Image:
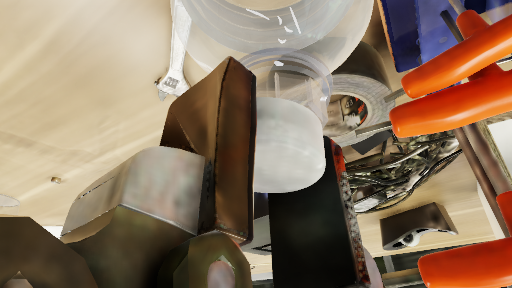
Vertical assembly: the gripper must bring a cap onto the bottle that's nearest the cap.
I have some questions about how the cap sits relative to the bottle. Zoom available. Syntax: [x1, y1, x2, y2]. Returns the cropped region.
[140, 60, 360, 280]
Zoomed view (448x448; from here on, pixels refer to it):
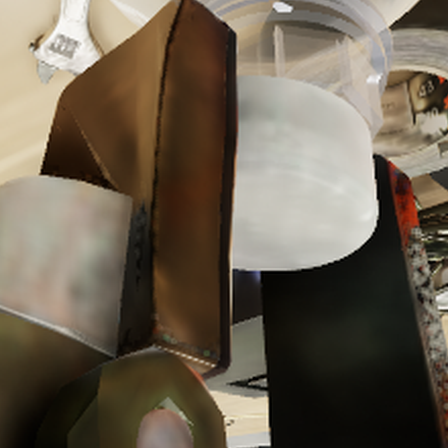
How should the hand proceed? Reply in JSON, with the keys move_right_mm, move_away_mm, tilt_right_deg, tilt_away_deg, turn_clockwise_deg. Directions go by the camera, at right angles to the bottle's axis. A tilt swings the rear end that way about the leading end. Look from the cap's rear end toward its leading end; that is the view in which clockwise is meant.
{"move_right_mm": 4.1, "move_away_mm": 0.5, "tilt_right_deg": 5, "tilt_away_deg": 0, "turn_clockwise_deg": 0}
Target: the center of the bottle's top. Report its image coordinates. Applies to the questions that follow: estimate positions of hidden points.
[291, 134]
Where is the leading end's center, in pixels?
[258, 145]
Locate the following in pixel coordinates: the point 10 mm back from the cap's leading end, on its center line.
[252, 219]
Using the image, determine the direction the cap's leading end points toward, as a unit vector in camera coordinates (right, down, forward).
[0.08, -0.85, 0.52]
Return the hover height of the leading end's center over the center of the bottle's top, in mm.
1.8
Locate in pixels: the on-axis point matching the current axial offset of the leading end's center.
[292, 146]
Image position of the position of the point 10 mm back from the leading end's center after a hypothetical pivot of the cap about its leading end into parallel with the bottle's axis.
[261, 219]
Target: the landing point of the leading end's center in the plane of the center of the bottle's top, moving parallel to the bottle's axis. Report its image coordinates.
[258, 133]
